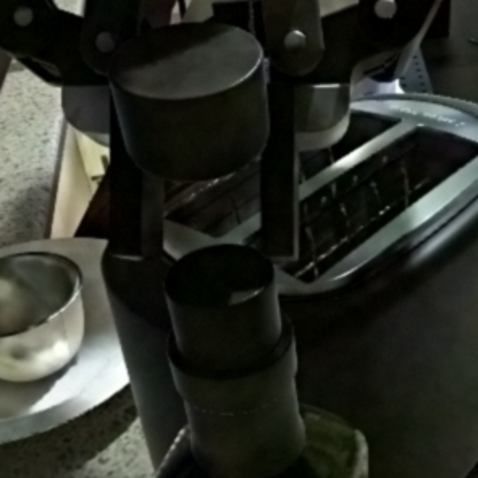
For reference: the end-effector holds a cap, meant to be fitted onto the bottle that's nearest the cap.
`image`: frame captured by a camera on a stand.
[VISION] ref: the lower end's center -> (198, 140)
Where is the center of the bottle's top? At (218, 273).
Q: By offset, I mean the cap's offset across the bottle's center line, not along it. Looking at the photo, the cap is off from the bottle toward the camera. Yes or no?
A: No
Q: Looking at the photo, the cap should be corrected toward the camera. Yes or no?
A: Yes
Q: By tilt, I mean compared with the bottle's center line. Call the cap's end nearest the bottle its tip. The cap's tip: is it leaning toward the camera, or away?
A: away
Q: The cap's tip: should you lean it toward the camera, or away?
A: toward
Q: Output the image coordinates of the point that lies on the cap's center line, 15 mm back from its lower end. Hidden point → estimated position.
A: (188, 76)
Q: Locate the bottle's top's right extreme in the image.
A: (273, 264)
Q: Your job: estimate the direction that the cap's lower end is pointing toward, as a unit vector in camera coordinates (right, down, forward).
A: [0.05, 0.68, 0.73]
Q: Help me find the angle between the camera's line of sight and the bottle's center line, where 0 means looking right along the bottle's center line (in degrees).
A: 55°
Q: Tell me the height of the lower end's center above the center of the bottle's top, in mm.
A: 26.1 mm
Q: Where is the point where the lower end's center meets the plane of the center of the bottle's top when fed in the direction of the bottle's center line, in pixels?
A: (217, 243)
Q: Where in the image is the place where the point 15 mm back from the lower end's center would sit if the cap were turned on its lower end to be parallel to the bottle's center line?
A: (186, 71)
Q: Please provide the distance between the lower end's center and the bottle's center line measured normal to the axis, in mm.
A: 12.0 mm
